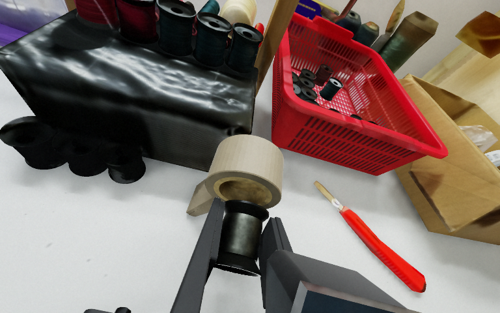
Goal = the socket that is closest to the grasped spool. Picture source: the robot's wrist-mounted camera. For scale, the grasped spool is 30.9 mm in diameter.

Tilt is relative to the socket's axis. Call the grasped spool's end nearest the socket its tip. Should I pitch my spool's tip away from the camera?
Yes.

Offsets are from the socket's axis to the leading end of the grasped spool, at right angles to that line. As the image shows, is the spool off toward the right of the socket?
Yes

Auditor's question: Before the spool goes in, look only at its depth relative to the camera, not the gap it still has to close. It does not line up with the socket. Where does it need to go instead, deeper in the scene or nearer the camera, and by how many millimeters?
Nearer the camera, 5 mm
